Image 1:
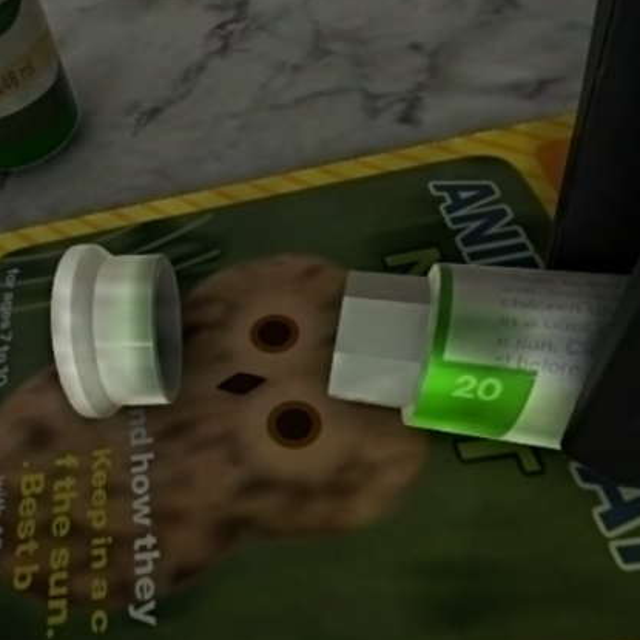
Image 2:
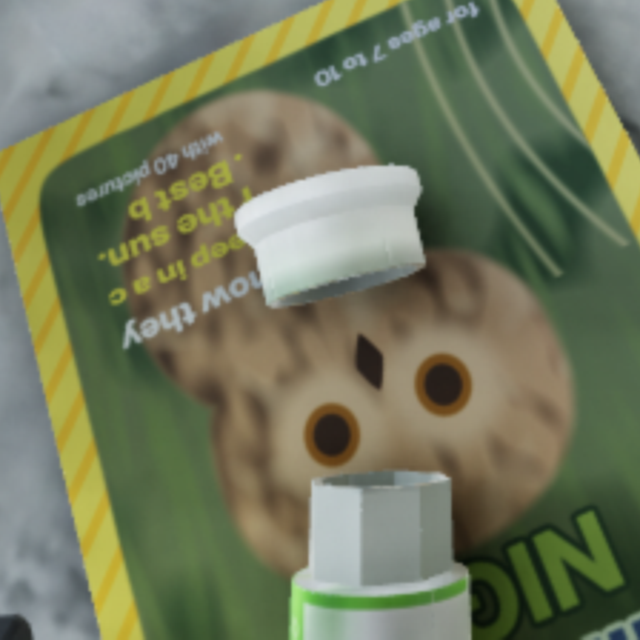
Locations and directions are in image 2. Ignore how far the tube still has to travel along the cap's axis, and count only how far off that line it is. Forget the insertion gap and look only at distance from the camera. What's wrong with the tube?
Too far from the camera.
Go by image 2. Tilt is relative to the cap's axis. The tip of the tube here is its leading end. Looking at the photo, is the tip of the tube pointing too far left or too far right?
It's pointing too far right.
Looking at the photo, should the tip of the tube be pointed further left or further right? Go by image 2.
It should be pointed further left.
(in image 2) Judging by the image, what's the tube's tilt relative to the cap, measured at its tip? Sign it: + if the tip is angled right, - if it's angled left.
13.3°
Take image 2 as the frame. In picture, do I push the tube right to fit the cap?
Yes
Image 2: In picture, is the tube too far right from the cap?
No
